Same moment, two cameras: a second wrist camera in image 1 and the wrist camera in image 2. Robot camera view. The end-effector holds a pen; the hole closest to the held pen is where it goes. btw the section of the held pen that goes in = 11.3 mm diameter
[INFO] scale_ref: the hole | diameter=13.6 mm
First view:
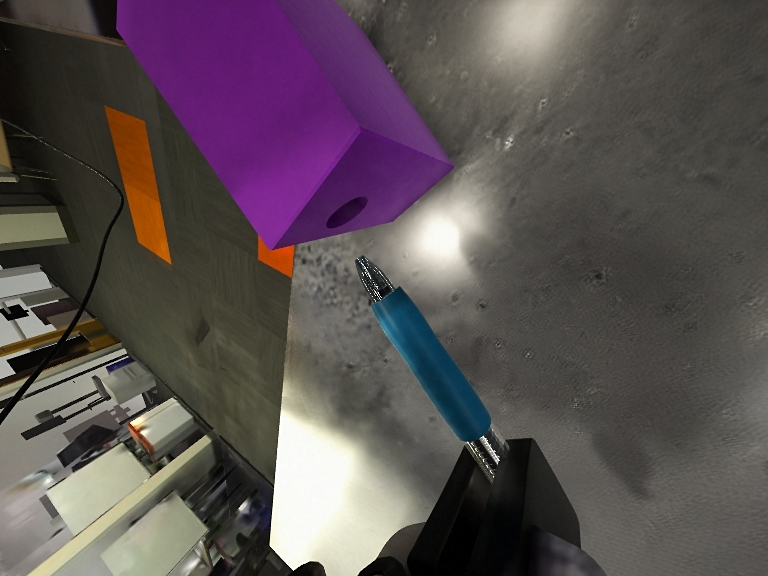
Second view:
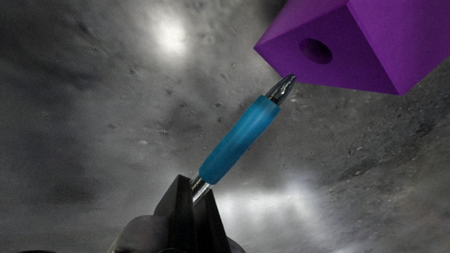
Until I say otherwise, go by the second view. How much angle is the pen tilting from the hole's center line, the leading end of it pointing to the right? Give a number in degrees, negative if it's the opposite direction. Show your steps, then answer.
Leading end at [293, 75]
50 mm back along its center line: [213, 169]
If it were straight, that would be at [213, 168]
The difference has a component of 1.1 px to the right
At about 2.22 px/mm, that's 1.1 / 2.22 = 0.5 mm
Its tail end leans asin(0.5 / 50) = 1° that way, so its leading end points to the left
Final answer: -1
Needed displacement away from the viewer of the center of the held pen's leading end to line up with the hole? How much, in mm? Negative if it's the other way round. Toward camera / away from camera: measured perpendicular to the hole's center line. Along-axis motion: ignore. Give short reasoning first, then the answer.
The second view: leading end at [293, 75], hole at [314, 51]
The first view: leading end at [359, 258], hole at [347, 213]
Let g be the gap along the axis, d the offset away from the second view's camera, and s the offset to the right in the second view
s ≈ -0.2 mm
In the second view it looks 8.8 mm out along the axis: 0.9 g + 0.44 d = 8.8
In the first view it looks -4.2 mm across the axis (right is positive): 0.86 d + 0.51 s = -4.2
Solving: g = 12.1 mm, d = -4.8 mm
Final answer: 4.8
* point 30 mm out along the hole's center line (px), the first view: [409, 303]
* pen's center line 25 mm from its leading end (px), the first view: [411, 335]
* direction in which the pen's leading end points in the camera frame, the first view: [-0.56, -0.83, -0.01]
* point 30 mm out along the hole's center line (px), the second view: [261, 113]
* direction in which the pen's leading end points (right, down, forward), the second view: [0.60, -0.76, -0.23]
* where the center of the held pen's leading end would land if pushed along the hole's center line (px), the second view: [319, 45]
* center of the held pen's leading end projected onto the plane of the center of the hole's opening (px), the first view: [333, 220]
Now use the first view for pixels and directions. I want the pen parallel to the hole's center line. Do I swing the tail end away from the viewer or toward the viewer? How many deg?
away, 1°
